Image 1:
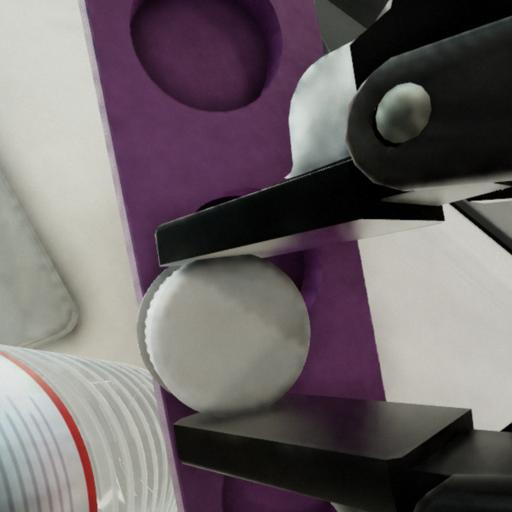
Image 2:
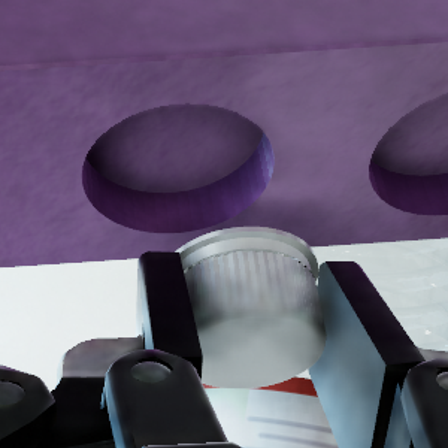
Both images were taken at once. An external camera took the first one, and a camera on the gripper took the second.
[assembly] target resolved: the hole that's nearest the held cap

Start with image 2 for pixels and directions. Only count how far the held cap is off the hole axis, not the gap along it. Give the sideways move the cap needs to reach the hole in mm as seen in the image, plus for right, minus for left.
-7.7 mm
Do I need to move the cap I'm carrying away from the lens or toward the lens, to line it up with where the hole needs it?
I need to move it toward the lens.
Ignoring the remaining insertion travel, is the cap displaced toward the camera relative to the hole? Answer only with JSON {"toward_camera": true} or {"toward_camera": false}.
{"toward_camera": false}
